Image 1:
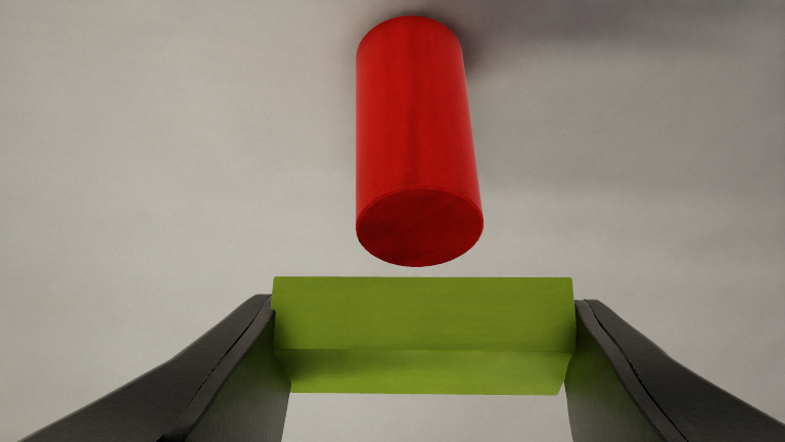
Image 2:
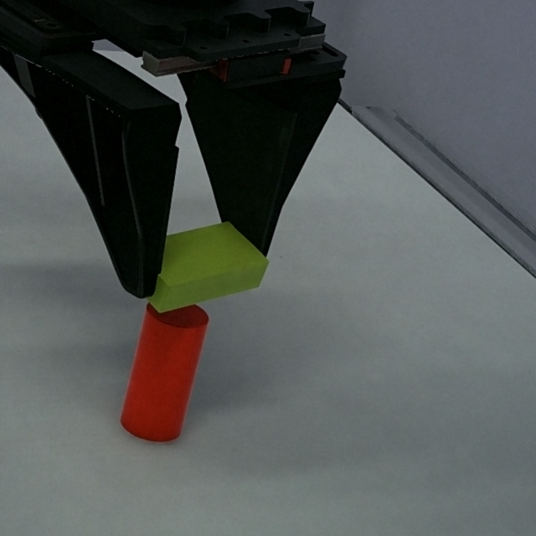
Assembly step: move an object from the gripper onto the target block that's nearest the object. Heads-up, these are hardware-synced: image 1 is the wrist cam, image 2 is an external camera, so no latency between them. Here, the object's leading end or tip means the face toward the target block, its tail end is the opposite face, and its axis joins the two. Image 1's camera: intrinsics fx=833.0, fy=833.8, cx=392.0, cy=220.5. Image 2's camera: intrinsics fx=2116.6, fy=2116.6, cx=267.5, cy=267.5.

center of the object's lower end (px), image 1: (422, 304)
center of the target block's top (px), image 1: (419, 230)
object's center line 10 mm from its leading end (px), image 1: (422, 357)
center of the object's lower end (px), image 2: (190, 279)
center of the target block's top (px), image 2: (178, 311)
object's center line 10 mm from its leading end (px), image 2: (198, 258)
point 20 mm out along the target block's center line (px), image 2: (189, 265)
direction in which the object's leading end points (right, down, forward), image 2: [-0.32, 0.77, 0.56]
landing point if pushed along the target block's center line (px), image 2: (181, 314)
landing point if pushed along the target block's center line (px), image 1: (418, 238)
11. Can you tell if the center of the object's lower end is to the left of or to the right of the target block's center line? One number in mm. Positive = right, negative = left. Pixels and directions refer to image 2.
1.6
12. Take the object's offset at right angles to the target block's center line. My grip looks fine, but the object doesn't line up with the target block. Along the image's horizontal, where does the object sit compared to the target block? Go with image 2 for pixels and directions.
To the right of it.
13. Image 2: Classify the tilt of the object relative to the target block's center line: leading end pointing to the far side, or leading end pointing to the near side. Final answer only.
far side
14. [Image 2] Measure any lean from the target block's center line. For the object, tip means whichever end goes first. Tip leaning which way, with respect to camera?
Away from the camera.
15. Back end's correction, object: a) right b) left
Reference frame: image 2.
b
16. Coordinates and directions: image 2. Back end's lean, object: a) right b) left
a
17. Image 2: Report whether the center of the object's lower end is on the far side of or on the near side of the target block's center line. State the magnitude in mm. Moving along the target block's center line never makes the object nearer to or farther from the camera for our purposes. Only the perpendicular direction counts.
1.9 mm to the near side
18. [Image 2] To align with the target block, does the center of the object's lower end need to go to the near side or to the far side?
far side
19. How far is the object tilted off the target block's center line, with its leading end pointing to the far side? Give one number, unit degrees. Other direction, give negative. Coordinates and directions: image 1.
-11.8
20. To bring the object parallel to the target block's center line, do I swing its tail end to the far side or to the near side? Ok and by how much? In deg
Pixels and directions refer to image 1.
11.8 deg to the near side
